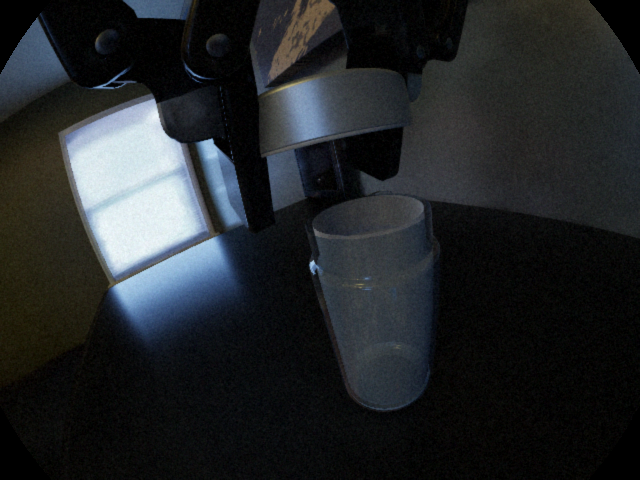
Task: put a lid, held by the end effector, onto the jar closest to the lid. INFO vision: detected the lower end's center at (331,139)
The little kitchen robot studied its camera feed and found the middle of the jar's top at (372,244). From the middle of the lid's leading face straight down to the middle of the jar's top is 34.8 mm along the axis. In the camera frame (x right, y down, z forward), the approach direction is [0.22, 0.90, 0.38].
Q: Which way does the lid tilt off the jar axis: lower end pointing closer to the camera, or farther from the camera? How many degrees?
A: 0°
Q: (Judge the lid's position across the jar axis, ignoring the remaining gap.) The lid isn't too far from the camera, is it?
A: No, it isn't.
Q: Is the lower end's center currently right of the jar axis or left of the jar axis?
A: left
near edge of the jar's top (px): (381,280)
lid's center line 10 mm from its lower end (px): (322,104)
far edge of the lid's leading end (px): (333,138)
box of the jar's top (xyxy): [310, 220, 437, 281]
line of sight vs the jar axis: 64°
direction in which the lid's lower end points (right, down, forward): [0.23, 0.89, 0.38]
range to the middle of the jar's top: 8.1 cm
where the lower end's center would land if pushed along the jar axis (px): (355,254)
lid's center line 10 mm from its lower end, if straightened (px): (322,104)
